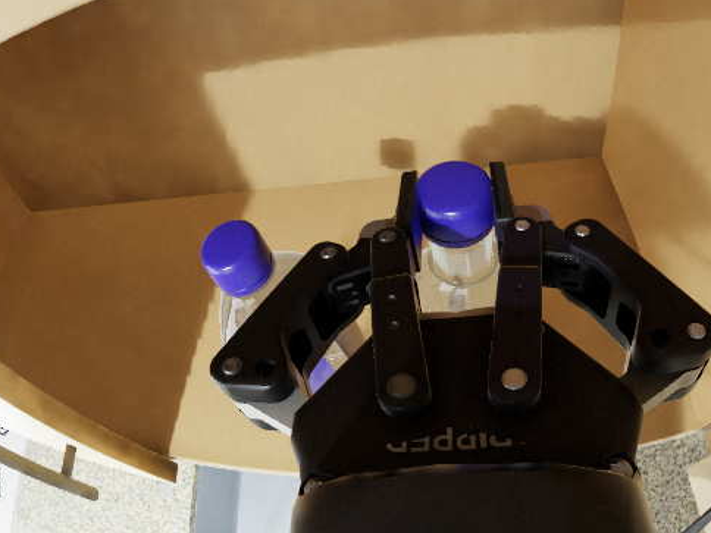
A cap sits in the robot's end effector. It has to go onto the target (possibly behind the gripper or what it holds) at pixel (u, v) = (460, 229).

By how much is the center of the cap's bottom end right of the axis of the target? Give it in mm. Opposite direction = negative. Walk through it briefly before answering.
Lower end at (457, 218), target at (460, 229)
Gap along the axis ≈ 1.9 mm
Pushed straight on, it lands at (457, 221)
Its miss has a component of 1.5 px left
Scale that way ≈ 2.48 px/mm
Offset = 1.5 / 2.48 = 0.6 mm
Answer: -0.6
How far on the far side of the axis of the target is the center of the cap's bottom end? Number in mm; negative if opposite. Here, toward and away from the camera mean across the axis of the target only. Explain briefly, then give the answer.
Lower end at (457, 218), target at (460, 229)
Gap along the axis ≈ 1.9 mm
Pushed straight on, it lands at (457, 221)
Its miss has a component of 8.6 px farther from the camera
Scale that way ≈ 1.9 px/mm
Offset = 8.6 / 1.9 = 4.5 mm
Answer: 4.5
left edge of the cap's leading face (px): (419, 223)
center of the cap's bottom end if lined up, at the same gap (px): (459, 226)
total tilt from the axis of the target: 1 degree
